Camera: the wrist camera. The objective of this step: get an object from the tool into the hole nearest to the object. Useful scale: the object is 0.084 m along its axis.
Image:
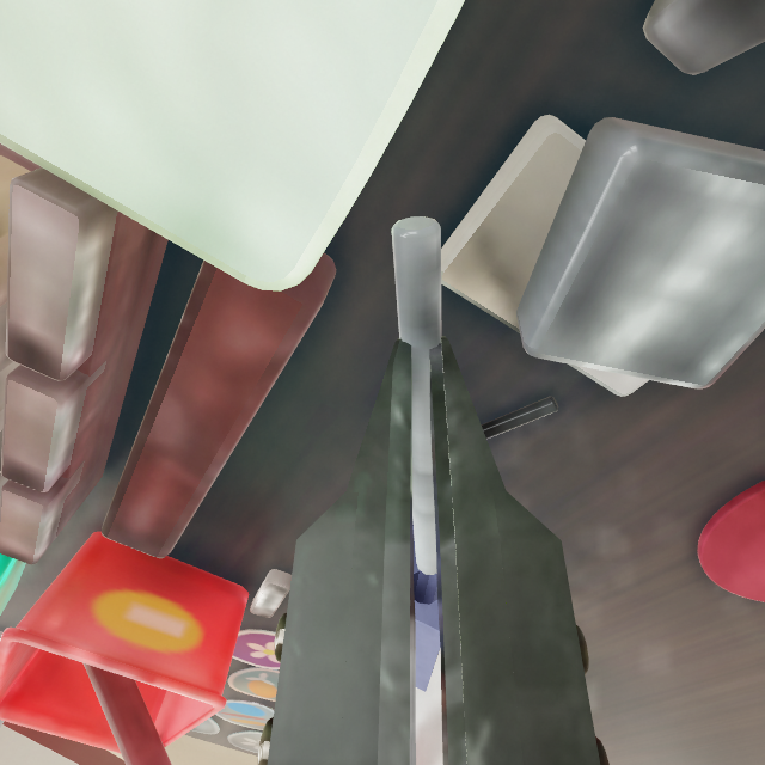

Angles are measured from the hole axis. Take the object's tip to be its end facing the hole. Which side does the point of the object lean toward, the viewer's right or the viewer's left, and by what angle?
The viewer's right, 8°
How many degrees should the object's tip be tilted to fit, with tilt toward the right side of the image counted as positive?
-8°
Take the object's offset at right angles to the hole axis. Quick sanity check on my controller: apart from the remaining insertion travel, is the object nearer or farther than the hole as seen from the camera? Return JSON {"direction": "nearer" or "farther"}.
{"direction": "nearer"}
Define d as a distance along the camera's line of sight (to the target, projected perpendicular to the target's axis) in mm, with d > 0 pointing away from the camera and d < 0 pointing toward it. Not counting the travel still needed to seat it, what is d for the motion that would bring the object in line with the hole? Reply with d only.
1.7
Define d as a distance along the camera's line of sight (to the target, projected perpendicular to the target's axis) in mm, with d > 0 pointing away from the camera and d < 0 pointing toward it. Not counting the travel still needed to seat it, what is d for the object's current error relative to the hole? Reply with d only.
-1.7
